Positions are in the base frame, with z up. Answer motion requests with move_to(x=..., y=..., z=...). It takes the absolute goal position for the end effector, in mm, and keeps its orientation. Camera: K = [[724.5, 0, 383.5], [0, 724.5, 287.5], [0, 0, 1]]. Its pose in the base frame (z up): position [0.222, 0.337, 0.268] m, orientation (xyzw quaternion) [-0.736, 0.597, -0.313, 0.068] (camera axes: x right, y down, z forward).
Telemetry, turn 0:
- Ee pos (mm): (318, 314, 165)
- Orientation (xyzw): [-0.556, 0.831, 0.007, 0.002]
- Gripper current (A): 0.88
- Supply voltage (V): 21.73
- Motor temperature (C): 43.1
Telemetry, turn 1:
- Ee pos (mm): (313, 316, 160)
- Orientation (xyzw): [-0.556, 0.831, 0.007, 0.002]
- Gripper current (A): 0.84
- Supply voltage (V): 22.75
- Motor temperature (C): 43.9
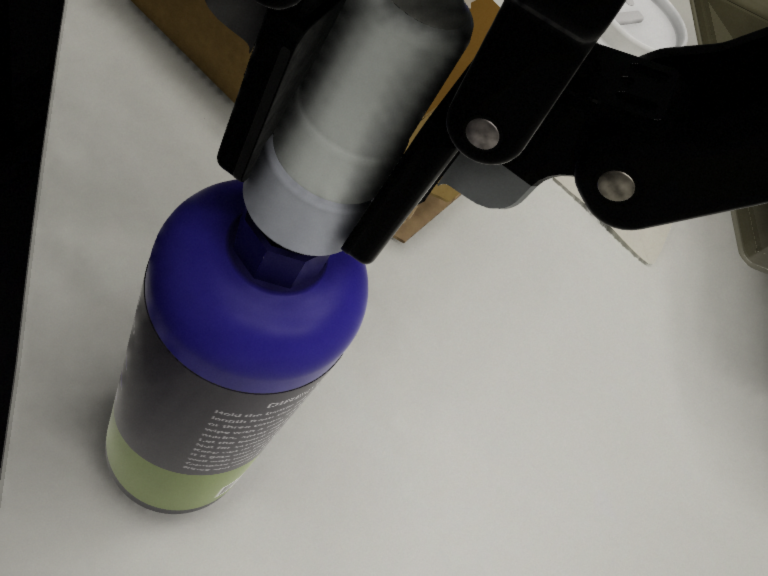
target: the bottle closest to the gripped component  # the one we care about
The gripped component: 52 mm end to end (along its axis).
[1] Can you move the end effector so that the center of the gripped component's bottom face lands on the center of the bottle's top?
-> move_to(x=310, y=317, z=159)

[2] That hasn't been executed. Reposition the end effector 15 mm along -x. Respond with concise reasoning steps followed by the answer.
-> Now at (313, 316, 160)
Move by (-15, 0, 0)
x: 313 - 15 = 298
y: 316 + 0 = 316
z: 160 + 0 = 160
Final answer: move_to(x=298, y=316, z=160)
